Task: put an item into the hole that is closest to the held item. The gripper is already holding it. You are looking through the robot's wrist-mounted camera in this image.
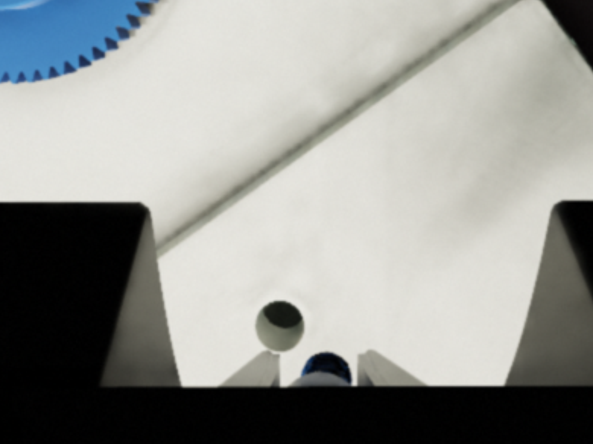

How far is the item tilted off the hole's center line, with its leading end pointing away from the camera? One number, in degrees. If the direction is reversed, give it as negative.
3

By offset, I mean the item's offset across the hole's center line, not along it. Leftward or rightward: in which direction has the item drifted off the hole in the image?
Rightward

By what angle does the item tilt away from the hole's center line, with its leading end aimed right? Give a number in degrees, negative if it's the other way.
2
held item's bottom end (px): (326, 378)
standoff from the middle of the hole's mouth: 27 mm
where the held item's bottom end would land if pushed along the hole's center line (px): (329, 327)
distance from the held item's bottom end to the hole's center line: 9 mm
